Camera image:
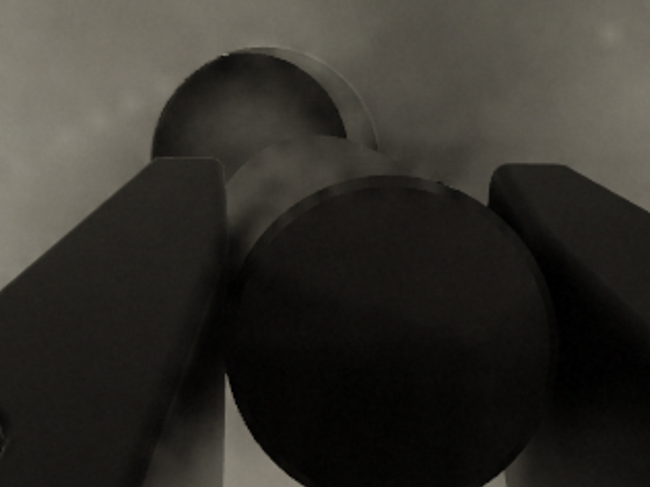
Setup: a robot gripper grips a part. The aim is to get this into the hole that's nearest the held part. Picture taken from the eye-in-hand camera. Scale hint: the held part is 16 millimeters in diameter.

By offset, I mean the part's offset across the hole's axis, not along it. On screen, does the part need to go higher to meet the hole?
Yes
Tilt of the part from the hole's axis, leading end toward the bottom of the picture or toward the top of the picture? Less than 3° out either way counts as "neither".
neither
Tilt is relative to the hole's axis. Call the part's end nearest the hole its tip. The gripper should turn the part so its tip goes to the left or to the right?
So the tip goes to the left.
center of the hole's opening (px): (265,161)
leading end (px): (317,243)
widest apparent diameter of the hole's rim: 227 px
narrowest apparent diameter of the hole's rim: 222 px
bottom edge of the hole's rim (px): (265,276)
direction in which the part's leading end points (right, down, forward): [0.04, 0.07, 1.00]
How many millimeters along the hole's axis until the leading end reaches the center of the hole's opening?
Unclear from nearly end-on: probably 0 to 5 mm. A side view would settle it.
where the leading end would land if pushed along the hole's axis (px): (315,242)
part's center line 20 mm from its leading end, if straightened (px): (361,269)
